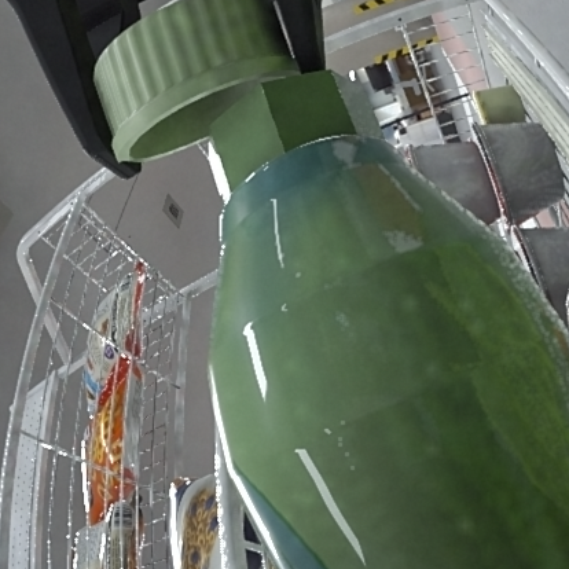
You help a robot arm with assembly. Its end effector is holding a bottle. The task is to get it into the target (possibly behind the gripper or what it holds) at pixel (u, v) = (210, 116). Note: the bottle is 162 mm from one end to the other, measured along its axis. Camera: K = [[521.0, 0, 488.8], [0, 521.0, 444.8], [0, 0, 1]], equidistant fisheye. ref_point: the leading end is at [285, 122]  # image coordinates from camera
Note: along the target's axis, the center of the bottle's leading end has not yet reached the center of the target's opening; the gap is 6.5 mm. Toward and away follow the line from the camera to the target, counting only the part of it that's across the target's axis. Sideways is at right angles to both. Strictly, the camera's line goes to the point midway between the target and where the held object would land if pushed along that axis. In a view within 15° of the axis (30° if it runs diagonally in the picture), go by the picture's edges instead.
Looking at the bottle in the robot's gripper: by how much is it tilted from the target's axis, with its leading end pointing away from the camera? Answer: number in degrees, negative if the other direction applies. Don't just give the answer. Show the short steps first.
If it were straight, the bottle would be seen about 80° from end-on
It's seen about 59° from end-on
Its rear end leans 80 - 59 = 21° towards the camera, so its leading end points away from the camera
Answer: +21

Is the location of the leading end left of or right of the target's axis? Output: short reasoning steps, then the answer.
Leading end at [285, 122], target at [210, 116]
Gap along the axis ≈ 6.5 mm
Pushed straight in, it lands at [271, 88]
Its miss has a component of 67.5 px right
Scale that way ≈ 6.37 px/mm
Offset = 67.5 / 6.37 = 10.6 mm
Answer: right

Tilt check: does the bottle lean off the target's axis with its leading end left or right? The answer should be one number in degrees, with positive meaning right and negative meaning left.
+2
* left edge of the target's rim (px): [131, 158]
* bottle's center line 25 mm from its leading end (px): [336, 255]
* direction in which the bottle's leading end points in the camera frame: [-0.38, -0.91, -0.17]
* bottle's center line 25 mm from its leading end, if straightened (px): [340, 258]
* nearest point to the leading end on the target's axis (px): [223, 151]
